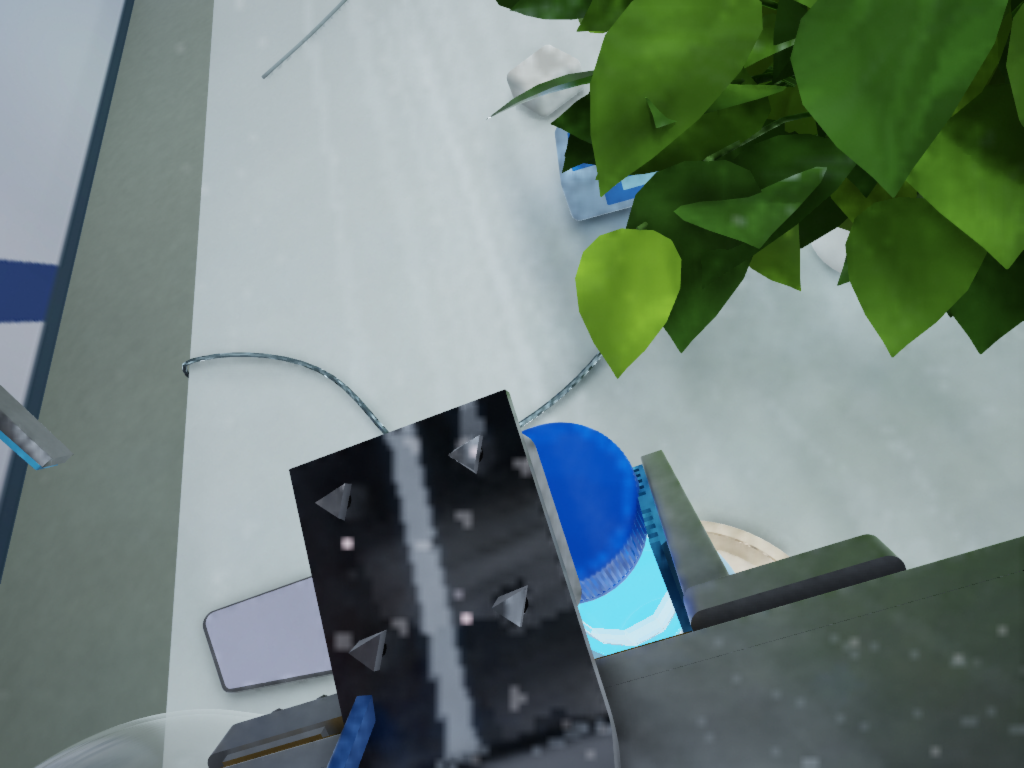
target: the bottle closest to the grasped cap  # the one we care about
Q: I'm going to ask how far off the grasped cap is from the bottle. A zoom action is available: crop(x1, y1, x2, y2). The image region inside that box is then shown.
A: crop(370, 370, 700, 700)
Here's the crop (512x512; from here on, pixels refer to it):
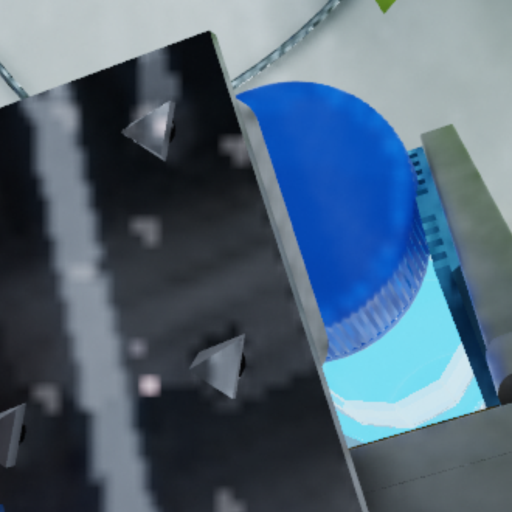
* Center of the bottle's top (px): (372, 307)
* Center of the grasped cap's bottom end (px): (309, 240)
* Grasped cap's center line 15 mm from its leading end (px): (287, 209)
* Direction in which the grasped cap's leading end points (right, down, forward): [0.30, 0.50, 0.81]
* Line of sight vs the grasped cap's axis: 22.8°
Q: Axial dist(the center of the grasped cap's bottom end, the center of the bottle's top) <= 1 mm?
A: No
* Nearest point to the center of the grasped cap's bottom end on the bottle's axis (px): (348, 273)
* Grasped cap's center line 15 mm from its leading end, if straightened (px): (286, 210)
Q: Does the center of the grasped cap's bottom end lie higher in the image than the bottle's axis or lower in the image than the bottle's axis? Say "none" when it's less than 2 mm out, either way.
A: Higher
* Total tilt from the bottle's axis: 0.8°
